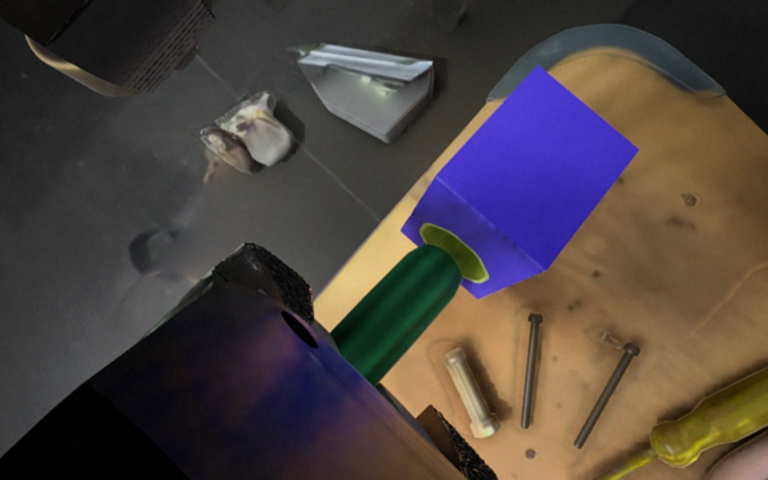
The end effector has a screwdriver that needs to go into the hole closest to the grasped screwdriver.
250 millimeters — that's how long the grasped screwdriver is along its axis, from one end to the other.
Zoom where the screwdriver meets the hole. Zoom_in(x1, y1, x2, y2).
zoom_in(340, 160, 550, 370)
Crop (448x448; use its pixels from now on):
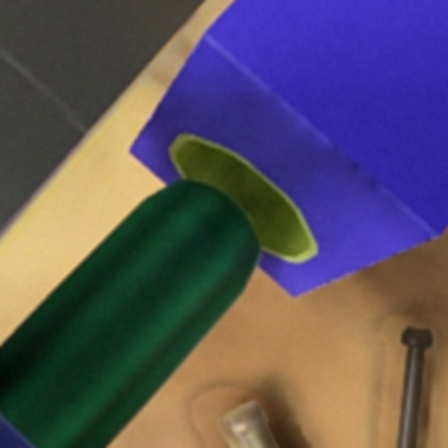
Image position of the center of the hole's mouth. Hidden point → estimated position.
(240, 199)
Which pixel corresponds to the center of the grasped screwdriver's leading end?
(230, 205)
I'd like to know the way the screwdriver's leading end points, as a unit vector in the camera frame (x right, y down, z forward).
[0.69, -0.70, 0.18]
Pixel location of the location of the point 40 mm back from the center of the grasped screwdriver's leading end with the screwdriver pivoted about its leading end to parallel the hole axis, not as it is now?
(73, 388)
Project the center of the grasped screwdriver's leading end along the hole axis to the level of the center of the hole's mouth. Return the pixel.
(235, 199)
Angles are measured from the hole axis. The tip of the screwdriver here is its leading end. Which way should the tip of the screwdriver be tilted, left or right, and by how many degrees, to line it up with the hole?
Left, 2 degrees
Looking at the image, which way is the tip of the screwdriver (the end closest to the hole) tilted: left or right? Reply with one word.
right
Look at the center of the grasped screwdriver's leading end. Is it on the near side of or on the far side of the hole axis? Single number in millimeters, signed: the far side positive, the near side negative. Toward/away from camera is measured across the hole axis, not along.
1.6
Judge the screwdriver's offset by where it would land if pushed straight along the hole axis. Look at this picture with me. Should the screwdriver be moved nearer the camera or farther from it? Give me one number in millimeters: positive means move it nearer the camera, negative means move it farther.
+1.6 mm
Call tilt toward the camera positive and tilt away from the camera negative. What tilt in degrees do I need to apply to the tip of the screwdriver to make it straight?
-6°
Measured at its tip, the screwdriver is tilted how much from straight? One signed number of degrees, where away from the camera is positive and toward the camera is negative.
-6°
